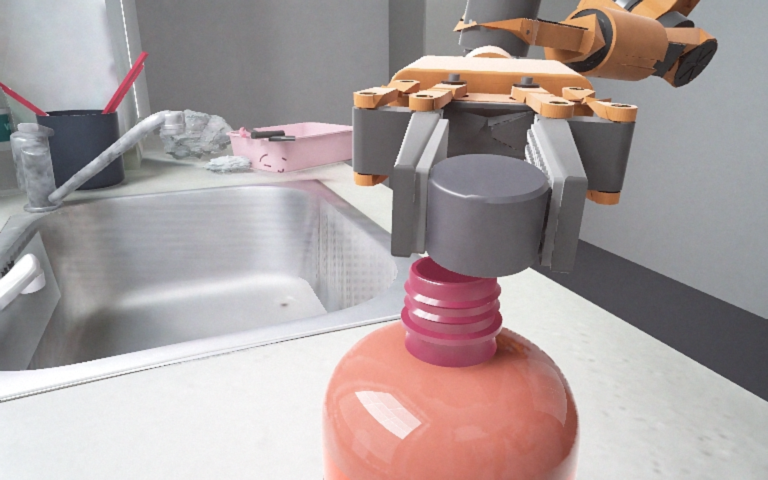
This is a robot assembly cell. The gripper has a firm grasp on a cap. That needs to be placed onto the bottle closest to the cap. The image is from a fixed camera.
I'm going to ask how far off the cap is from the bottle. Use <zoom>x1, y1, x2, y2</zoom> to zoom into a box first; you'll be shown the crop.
<zoom>370, 110, 610, 350</zoom>
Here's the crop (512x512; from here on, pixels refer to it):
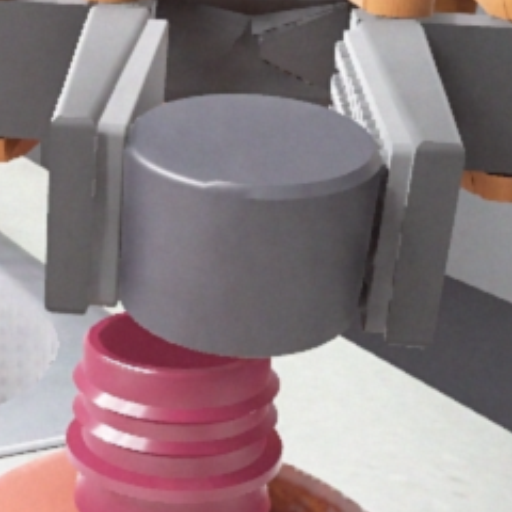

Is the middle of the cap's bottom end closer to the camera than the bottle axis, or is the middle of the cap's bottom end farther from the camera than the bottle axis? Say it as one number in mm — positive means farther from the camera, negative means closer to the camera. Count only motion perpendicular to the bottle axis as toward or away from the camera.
-6.2

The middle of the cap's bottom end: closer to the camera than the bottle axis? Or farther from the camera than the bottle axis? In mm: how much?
6.2 mm closer

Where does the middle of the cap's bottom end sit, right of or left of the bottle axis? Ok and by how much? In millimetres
6.3 mm right

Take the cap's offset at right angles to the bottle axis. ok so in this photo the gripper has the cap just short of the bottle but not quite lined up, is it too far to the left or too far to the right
too far to the right

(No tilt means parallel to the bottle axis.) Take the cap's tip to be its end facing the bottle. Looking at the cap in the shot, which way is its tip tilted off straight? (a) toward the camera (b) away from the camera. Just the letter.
b

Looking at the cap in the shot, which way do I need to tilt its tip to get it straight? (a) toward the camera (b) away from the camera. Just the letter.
a

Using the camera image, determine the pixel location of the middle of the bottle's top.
(177, 337)

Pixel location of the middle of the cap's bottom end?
(235, 293)

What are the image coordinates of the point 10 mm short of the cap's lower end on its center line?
(243, 211)

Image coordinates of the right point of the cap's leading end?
(358, 302)

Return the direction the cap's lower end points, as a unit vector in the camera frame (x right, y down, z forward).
[0.01, 0.87, 0.49]

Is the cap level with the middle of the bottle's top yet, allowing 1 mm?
no

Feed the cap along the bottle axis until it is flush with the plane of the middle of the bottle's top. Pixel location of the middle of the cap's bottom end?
(231, 361)

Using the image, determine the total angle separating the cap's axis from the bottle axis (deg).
11
